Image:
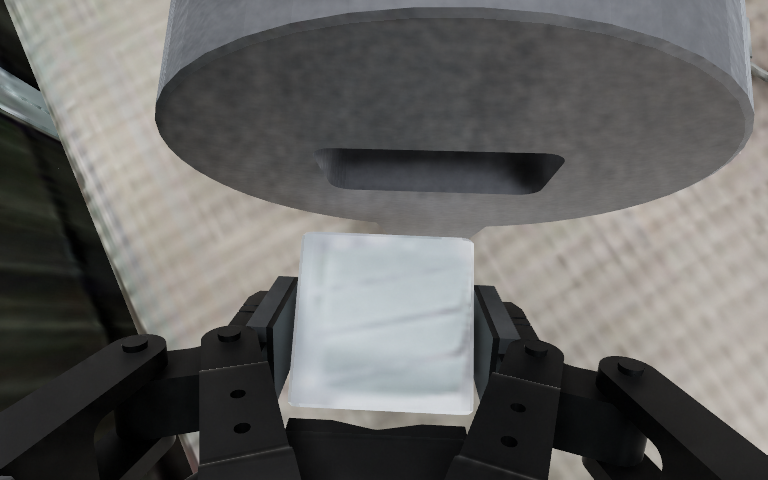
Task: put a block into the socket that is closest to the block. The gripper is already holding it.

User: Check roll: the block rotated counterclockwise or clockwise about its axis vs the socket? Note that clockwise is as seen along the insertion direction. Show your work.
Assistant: Across its leading end, its midline runs from (306, 240) to (469, 247)
Matched to the socket, that would run from (307, 241) to (469, 245)
So it's rolled about 4° clockwise
Final answer: Clockwise

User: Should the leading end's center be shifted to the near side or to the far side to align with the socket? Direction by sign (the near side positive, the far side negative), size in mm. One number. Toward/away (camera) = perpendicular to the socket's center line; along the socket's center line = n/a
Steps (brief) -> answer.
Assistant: Leading end at (387, 243), socket at (434, 174)
Gap along the axis ≈ 11.9 mm
Pushed straight in, it lands at (389, 207)
Its miss has a component of 34.7 px to the far side
Scale that way ≈ 0.95 px/mm
Offset = 34.7 / 0.95 = 36.5 mm
Final answer: +36.5

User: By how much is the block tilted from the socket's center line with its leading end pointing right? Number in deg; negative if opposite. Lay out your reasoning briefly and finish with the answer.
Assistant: Leading end at (387, 243)
30 mm back along its center line: (383, 339)
If it were straight, that would be at (382, 339)
The difference has a component of 1.0 px right
At about 3.25 px/mm, that's 1.0 / 3.25 = 0.3 mm
Its rear end leans asin(0.3 / 30) = 1° that way, so its leading end points left
Final answer: -1

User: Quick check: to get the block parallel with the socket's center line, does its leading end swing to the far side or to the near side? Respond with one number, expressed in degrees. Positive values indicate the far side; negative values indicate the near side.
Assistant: -3

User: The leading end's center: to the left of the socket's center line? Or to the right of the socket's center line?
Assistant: Left

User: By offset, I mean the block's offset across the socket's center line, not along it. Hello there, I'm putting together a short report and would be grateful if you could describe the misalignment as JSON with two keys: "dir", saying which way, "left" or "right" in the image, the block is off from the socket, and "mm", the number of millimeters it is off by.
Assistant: {"dir": "left", "mm": 12.2}
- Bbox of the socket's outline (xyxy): [307, 147, 571, 195]
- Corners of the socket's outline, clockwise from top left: (307, 147), (571, 154), (536, 195), (333, 188)
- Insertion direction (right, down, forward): [0.05, -0.98, 0.18]
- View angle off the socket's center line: 72°
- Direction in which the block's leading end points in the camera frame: [0.05, -0.97, 0.23]
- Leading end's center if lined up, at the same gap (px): (433, 220)
